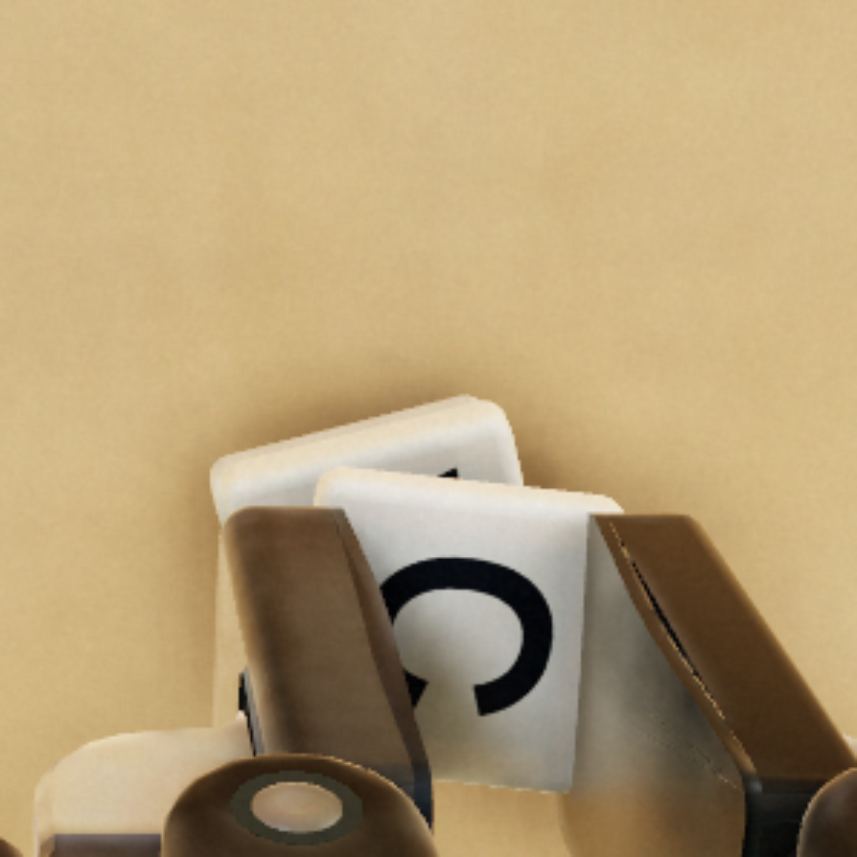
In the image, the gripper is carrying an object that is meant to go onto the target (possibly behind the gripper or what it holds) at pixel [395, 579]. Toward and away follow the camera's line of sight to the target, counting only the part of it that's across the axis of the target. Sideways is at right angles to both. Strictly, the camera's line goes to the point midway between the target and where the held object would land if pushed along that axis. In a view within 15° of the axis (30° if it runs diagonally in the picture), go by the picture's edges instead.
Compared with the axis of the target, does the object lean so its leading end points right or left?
left

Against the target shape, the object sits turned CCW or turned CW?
CW

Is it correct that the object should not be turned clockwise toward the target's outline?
Yes

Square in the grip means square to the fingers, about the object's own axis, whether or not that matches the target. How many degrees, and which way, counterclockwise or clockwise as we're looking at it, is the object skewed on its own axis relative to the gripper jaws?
6 degrees clockwise

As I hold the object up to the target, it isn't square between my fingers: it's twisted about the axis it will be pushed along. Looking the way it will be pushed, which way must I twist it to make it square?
Counterclockwise

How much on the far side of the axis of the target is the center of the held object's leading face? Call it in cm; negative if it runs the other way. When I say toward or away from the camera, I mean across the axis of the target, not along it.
-0.03

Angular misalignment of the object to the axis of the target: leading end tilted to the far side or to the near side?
far side

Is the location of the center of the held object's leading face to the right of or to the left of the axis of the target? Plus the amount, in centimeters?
right, 0.22 cm
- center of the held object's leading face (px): (445, 620)
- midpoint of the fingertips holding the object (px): (443, 649)
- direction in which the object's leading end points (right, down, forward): [0.05, -0.26, 0.96]
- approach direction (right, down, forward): [0.05, -0.42, 0.91]
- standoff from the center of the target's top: 0.76 cm
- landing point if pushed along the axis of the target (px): (426, 564)
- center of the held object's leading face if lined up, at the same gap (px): (412, 635)
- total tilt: 10°
